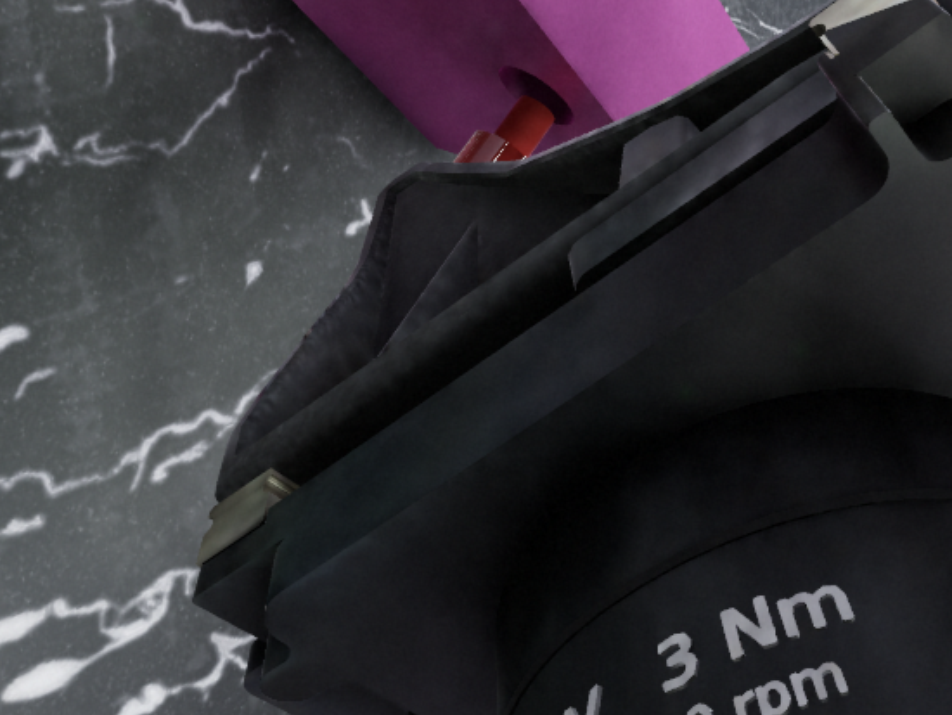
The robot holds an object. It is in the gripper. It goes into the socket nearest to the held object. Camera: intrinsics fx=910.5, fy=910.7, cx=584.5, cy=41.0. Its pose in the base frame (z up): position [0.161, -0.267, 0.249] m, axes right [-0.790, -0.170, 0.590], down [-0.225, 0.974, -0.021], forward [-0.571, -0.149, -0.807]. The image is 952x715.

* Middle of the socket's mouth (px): (535, 96)
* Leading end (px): (537, 109)
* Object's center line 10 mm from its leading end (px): (510, 145)
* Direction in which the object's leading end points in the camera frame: [0.53, -0.73, 0.43]
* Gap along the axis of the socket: 1 mm
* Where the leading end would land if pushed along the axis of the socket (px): (539, 105)
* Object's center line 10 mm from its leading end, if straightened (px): (510, 145)
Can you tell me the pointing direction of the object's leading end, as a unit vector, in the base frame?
[-0.50, -0.87, -0.02]
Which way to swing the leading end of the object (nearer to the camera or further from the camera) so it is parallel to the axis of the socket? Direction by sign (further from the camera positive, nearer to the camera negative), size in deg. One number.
-1
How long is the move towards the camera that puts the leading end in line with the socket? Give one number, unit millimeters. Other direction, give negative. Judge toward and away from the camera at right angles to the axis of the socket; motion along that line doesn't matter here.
3
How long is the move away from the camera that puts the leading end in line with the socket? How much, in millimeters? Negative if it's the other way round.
-3
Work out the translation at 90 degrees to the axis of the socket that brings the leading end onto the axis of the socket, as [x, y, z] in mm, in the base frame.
[2.8, -1.6, 2.2]
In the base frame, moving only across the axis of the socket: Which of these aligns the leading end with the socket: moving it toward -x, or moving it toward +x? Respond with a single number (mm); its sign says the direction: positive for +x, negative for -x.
3
